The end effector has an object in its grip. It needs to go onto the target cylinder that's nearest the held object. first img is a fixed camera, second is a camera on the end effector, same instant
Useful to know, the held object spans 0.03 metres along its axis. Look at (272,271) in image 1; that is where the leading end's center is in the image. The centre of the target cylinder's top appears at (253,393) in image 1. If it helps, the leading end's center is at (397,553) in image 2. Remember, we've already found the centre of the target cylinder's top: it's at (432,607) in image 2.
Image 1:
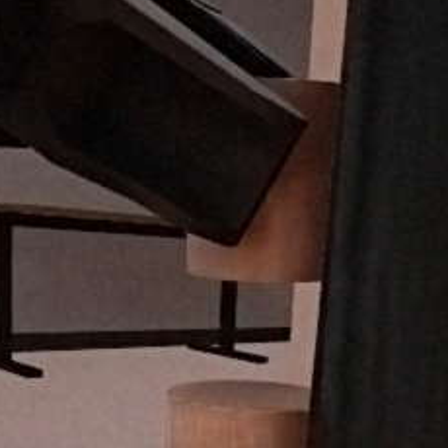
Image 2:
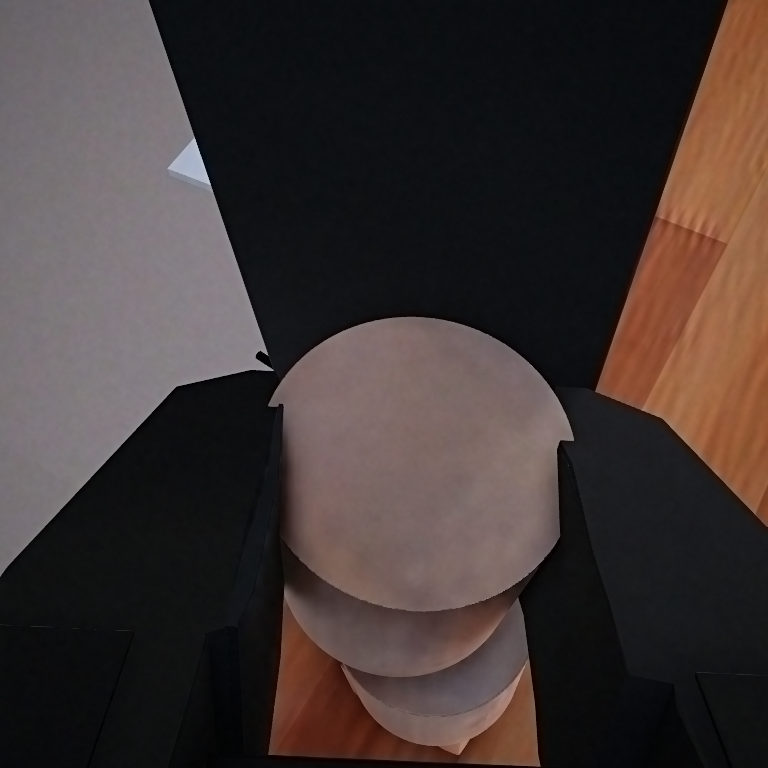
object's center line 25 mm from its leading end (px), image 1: (272,118)
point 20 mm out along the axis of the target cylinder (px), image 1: (259,276)
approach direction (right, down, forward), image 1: [-0.07, 0.98, 0.16]
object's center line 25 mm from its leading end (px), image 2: (414,471)
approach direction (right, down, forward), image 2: [0.06, 0.50, 0.86]
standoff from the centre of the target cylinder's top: 20.8 mm
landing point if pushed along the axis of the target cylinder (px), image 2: (404,601)
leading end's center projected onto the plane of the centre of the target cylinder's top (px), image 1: (265,390)

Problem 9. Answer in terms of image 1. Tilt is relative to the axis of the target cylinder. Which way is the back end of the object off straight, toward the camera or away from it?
Toward the camera, by 5°.

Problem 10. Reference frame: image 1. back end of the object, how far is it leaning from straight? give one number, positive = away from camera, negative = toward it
-5°

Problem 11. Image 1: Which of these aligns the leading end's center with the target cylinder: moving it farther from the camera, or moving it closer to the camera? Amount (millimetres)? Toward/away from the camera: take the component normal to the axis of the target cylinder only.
closer, 3.6 mm

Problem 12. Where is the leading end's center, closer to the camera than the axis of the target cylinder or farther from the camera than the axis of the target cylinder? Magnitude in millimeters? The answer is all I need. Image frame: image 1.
farther, 3.6 mm

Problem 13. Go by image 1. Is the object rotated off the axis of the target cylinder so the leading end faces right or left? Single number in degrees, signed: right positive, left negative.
3

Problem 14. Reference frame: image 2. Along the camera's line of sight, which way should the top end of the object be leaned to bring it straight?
Away from the camera

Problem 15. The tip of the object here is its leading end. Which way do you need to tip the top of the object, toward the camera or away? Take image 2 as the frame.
away
